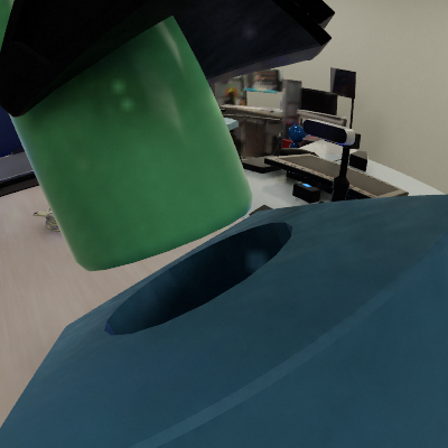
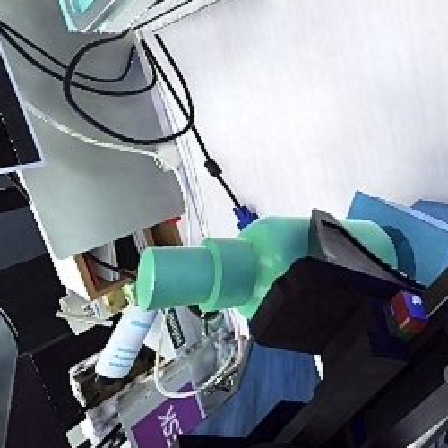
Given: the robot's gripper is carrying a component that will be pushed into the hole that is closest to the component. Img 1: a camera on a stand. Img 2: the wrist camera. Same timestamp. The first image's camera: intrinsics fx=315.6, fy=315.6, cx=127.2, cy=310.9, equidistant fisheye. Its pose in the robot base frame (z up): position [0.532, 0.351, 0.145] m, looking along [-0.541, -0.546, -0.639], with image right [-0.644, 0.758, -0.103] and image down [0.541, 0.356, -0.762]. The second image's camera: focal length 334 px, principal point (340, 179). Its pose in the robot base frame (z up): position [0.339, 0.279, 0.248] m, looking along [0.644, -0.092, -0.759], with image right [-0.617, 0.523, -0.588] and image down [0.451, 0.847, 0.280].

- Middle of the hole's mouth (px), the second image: (379, 270)
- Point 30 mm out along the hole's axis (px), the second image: (339, 263)
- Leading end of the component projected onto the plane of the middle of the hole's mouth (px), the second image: (380, 264)
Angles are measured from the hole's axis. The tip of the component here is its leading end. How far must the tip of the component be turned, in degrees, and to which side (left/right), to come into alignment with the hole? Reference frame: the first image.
10 degrees, right
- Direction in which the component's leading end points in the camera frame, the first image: [0.38, 0.86, 0.33]
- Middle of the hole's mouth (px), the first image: (194, 272)
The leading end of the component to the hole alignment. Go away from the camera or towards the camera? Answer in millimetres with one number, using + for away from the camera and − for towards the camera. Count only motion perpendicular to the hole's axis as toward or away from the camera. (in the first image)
-2.8
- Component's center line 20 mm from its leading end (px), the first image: (135, 159)
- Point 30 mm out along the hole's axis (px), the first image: (131, 168)
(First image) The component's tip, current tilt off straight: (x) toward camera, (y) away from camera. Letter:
y
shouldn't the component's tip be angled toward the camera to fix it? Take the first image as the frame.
yes
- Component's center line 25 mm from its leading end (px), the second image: (332, 264)
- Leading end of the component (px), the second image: (365, 261)
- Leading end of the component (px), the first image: (165, 232)
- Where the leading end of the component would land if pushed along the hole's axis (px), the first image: (188, 273)
